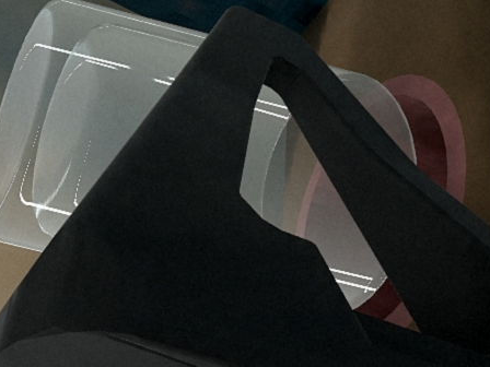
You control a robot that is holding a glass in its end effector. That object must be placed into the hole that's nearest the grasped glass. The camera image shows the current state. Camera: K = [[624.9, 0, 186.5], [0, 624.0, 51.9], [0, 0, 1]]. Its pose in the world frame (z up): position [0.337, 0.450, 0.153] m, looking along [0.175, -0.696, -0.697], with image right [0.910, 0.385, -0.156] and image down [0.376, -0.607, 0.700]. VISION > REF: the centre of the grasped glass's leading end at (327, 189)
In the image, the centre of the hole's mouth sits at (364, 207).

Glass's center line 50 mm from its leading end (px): (90, 129)
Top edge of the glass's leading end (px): (356, 73)
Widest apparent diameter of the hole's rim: 247 px
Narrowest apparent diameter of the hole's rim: 130 px
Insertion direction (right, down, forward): [0.91, 0.38, 0.17]
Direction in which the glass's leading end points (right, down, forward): [0.88, 0.28, 0.38]
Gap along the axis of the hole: 9.4 mm
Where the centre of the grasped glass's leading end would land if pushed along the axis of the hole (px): (367, 204)
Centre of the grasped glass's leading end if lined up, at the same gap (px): (324, 191)

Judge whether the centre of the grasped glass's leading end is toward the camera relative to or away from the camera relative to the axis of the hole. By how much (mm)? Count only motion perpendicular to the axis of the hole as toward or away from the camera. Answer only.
Toward, 0.9 mm

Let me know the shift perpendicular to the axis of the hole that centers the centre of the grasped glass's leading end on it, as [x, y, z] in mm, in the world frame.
[0.0, -1.1, 0.0]

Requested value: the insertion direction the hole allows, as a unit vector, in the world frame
[1.00, 0.00, 0.00]

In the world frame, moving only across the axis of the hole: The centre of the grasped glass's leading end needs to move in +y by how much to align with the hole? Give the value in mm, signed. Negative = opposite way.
-1.1

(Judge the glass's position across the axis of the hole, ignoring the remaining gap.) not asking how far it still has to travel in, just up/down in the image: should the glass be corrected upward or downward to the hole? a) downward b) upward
a

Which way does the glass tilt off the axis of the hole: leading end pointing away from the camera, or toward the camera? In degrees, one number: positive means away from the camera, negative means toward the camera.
+12

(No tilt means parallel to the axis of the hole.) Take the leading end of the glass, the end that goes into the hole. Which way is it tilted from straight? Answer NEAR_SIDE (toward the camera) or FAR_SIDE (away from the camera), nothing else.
FAR_SIDE

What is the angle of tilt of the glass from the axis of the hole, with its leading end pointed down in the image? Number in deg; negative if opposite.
-6

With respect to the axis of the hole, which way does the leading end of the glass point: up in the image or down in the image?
Up
